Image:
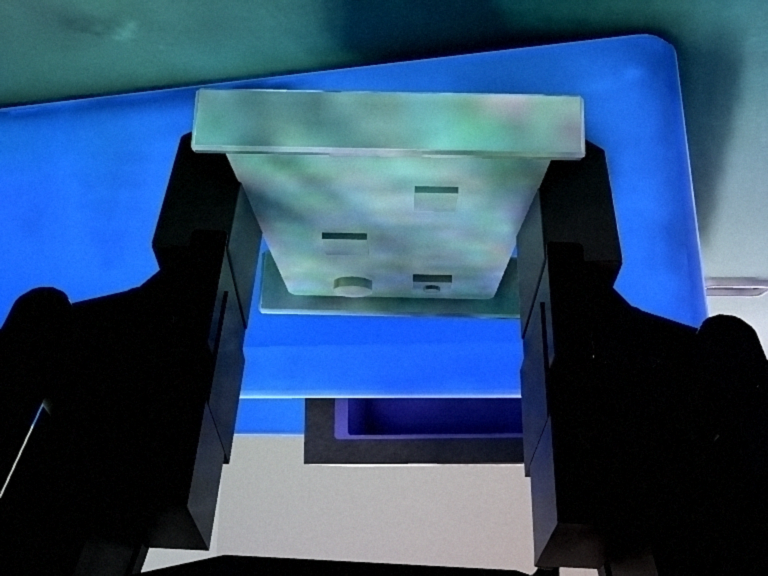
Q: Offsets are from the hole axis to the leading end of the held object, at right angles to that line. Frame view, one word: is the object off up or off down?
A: up
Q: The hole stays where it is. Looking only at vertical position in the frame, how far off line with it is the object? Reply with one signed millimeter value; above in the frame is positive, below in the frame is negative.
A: +16.6 mm
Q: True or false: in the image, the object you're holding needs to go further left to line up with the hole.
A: False
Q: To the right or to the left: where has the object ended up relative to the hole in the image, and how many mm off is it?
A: To the left, 2.1 mm
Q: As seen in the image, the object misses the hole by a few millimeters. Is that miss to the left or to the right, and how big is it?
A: To the left, 2.1 mm
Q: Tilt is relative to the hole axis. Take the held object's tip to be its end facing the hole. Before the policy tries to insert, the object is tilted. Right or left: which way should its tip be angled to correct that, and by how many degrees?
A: Right, 15.7 degrees
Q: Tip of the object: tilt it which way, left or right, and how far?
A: 15.7° to the right
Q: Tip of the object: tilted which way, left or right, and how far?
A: 15.7° to the left
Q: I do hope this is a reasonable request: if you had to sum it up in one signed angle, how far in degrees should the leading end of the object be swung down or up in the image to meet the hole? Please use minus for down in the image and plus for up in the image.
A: +2.9°
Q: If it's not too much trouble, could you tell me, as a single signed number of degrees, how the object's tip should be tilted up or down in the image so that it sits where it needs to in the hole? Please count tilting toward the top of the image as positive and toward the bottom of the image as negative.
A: +2.9°
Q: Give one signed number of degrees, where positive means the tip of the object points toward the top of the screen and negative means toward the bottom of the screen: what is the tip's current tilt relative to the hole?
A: -2.9
